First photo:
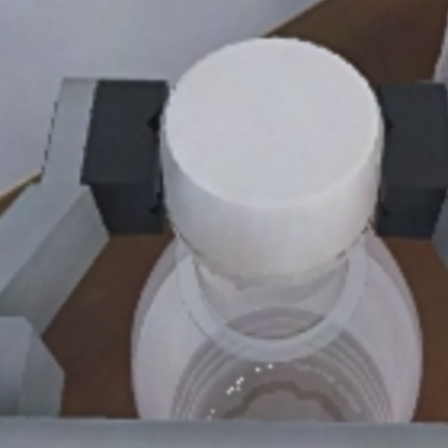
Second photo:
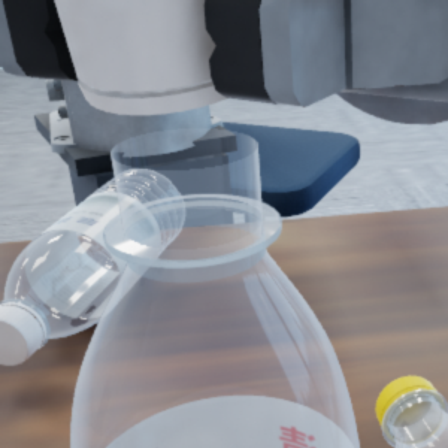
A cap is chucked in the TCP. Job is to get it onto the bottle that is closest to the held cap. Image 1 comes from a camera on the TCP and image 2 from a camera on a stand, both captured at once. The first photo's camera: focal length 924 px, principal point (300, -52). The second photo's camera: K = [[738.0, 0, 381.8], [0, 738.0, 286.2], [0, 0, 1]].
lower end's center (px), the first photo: (271, 192)
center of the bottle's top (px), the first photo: (271, 257)
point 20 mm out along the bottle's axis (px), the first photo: (269, 211)
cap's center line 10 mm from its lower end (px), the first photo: (271, 151)
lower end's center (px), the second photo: (175, 79)
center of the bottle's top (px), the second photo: (194, 221)
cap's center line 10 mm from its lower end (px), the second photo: (161, 21)
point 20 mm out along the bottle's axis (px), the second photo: (183, 117)
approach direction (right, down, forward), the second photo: [-0.01, 0.89, 0.46]
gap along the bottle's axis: 2.7 cm
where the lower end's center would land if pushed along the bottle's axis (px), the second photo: (192, 220)
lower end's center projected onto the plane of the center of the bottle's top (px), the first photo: (274, 256)

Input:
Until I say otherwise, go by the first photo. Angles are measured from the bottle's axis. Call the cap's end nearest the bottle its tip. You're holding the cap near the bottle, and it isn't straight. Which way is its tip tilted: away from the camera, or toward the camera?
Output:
toward

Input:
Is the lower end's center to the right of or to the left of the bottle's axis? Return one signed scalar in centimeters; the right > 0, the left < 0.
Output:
0.1

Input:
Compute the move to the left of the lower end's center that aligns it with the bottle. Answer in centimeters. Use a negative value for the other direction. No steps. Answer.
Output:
0.1

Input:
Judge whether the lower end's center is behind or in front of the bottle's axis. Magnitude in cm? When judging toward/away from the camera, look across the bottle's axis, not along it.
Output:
0.0 cm

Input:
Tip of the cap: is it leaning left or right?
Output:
Left.

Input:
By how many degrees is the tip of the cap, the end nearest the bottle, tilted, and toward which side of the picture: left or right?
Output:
2° to the left

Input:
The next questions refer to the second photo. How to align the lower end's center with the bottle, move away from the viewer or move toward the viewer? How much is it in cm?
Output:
0.0 cm

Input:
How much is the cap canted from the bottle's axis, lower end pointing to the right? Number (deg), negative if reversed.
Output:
7

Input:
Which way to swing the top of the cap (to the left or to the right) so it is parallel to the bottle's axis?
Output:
right

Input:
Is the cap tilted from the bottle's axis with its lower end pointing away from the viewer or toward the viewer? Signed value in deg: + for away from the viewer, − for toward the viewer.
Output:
8

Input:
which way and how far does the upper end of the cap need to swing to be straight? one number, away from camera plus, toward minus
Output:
+8°
